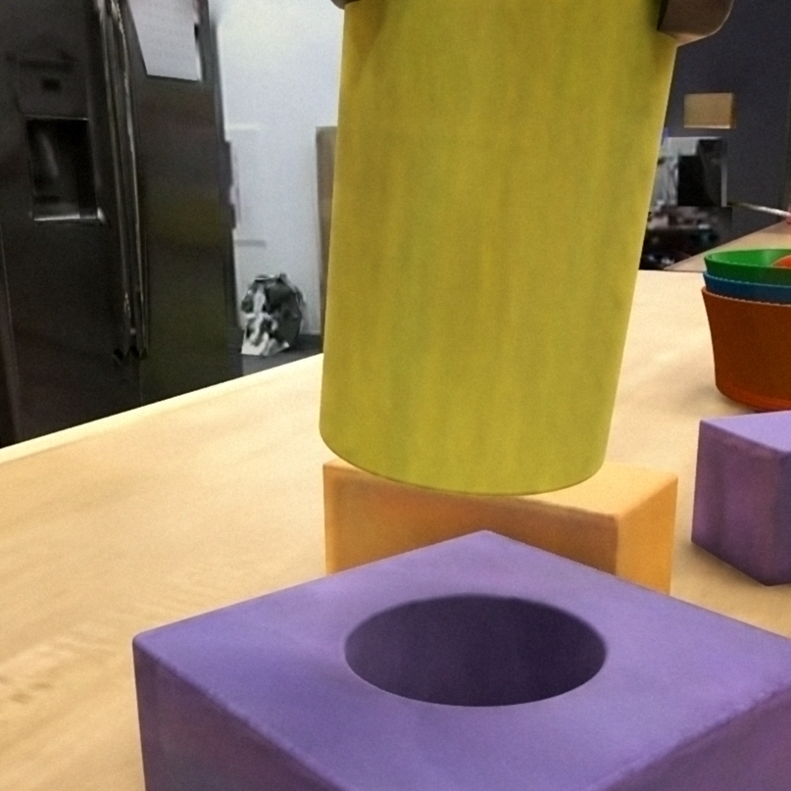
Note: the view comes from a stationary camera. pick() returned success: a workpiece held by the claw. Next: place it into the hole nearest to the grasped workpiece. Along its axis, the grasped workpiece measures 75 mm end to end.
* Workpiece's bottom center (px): (461, 441)
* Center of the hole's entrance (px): (474, 643)
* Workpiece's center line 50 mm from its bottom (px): (509, 36)
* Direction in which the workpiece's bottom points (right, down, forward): [-0.10, 0.91, 0.40]
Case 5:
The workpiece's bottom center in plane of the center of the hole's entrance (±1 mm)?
No
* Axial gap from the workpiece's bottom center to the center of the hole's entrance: 33 mm
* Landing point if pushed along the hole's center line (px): (459, 663)
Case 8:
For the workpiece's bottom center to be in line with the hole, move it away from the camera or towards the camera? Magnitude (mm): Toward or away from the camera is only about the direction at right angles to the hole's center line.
Away, 7 mm
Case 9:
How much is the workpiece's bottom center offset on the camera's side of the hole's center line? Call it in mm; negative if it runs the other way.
7
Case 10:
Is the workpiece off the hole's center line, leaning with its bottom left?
Yes
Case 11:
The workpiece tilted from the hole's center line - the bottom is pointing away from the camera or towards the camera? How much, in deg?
Away, 5°
